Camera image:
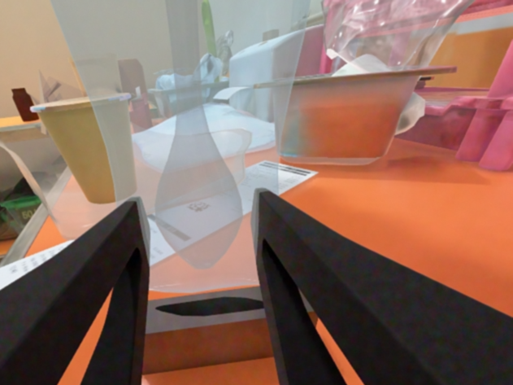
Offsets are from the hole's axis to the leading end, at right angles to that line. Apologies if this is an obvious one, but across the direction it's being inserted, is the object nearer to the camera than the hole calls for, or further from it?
nearer
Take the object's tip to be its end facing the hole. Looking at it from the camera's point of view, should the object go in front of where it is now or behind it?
behind
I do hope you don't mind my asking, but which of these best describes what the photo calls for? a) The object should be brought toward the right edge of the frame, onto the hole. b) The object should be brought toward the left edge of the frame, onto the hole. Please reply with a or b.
a
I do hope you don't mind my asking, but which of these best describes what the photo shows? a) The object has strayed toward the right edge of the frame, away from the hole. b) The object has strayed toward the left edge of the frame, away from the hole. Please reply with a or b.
b
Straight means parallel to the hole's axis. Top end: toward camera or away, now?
away
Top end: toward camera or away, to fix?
toward
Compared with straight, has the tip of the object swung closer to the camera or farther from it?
closer
